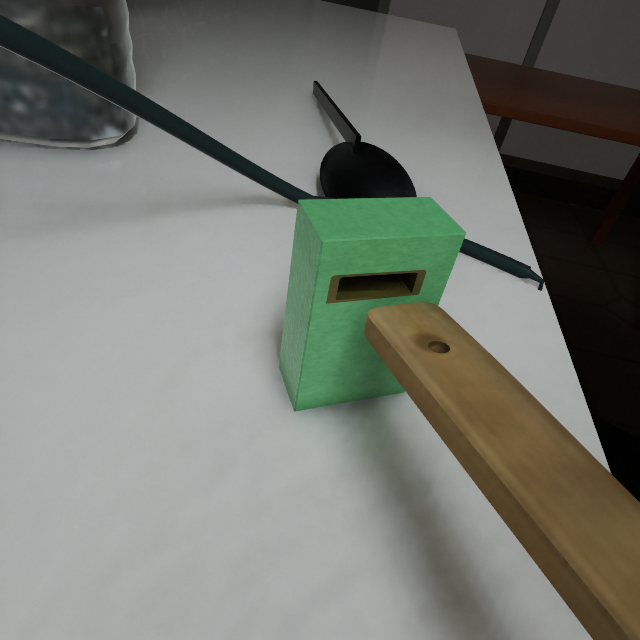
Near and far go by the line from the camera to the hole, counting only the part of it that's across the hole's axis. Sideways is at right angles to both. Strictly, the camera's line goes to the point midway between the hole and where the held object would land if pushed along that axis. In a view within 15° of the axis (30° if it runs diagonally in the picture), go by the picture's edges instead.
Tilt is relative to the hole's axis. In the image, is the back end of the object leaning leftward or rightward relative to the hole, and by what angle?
Rightward, 6°
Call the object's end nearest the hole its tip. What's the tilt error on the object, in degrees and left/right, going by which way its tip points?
6° left
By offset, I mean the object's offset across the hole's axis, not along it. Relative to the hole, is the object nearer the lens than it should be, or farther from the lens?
Farther
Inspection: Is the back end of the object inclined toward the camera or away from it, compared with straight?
The back end is inclined 5° toward the camera.
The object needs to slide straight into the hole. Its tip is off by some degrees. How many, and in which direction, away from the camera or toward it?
5 degrees, away from the camera.
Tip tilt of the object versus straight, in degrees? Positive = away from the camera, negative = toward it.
+5°
